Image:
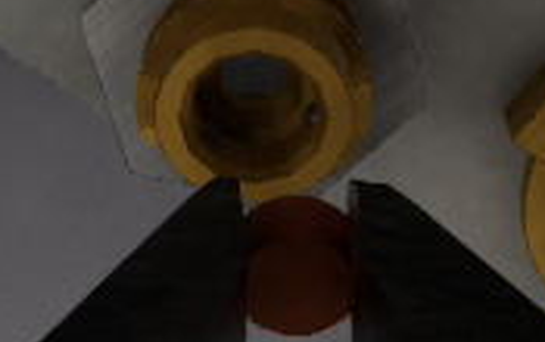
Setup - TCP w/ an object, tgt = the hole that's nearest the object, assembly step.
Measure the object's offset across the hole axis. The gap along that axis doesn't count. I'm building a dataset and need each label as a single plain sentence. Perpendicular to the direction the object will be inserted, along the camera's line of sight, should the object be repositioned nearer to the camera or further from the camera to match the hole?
It should be repositioned nearer to the camera.

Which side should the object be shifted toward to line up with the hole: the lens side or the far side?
the lens side

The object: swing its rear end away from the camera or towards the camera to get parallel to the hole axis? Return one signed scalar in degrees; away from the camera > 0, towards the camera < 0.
1

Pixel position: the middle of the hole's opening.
(253,118)

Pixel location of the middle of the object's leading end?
(295,245)

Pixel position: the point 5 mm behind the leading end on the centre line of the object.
(296,275)

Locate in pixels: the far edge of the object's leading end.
(295,301)

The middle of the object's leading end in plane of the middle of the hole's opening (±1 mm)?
no

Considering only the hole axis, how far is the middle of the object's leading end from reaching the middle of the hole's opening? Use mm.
14.5 mm

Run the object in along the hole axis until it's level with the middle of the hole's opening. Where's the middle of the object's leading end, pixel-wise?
(292,166)
